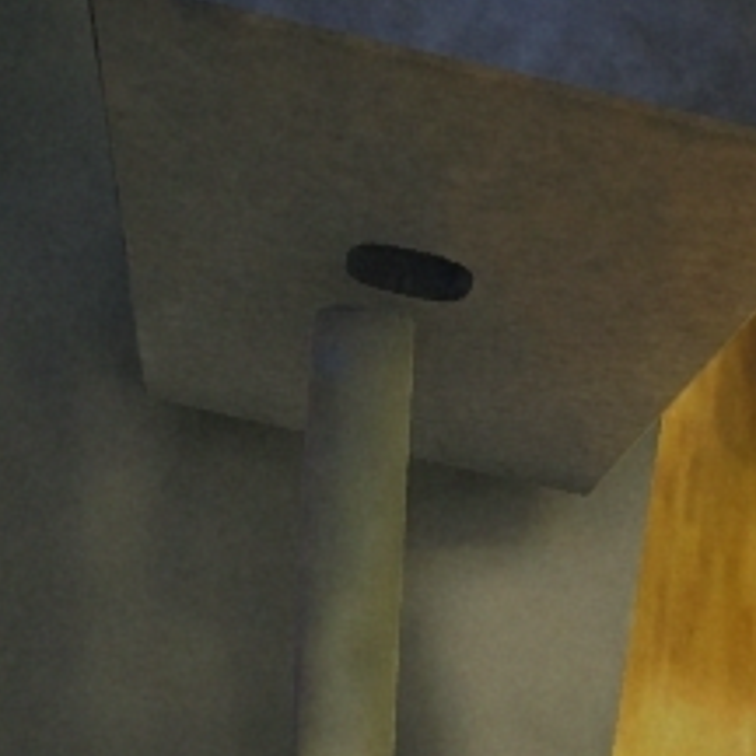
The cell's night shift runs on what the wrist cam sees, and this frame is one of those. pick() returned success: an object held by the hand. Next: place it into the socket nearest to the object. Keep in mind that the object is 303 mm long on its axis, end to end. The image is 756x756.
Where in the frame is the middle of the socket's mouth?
(408, 273)
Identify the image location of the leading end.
(363, 312)
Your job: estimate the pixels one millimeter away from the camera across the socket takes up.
3.8
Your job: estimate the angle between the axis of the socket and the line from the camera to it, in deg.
66.5 degrees
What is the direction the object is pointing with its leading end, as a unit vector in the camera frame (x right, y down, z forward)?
[0.05, -0.98, 0.20]
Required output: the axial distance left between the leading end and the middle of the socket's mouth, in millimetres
5 mm
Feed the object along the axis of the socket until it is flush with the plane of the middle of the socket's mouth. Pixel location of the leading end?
(373, 266)
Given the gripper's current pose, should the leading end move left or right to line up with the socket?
Right
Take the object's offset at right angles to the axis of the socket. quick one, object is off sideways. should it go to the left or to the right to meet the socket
to the right
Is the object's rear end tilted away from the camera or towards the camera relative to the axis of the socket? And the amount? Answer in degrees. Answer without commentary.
Away, 10.9 degrees
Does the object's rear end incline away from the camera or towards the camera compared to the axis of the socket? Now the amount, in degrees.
Away, 10.9 degrees
